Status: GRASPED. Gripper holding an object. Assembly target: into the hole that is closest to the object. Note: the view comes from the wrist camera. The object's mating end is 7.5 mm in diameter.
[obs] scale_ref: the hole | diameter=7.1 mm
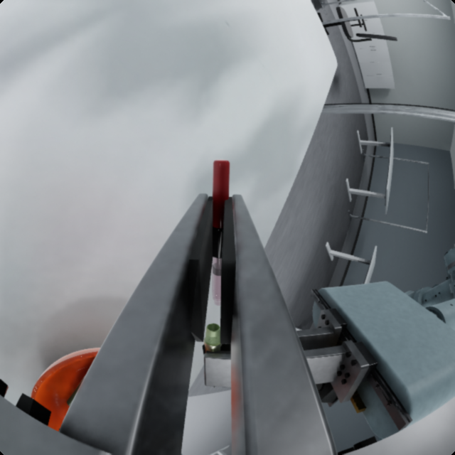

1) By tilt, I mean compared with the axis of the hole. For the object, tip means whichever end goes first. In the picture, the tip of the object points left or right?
right
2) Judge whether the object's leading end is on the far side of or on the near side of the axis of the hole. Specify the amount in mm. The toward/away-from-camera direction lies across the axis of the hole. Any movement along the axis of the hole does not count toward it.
near side, 4 mm
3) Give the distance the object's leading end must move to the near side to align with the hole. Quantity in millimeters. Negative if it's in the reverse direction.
-4
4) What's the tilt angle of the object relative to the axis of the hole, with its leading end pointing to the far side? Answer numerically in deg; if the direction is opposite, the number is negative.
11
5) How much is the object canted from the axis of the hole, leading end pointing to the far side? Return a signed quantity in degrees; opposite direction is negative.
11
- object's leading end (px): (219, 302)
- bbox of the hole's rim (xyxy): [207, 323, 219, 331]
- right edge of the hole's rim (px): (219, 327)
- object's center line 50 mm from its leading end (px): (220, 211)
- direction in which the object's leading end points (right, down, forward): [-0.03, 0.92, 0.40]
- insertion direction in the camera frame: [-0.05, 0.98, 0.21]
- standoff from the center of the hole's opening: 21 mm
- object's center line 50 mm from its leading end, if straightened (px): (223, 206)
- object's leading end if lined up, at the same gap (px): (214, 297)
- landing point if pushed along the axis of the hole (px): (217, 332)
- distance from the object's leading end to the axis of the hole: 5 mm
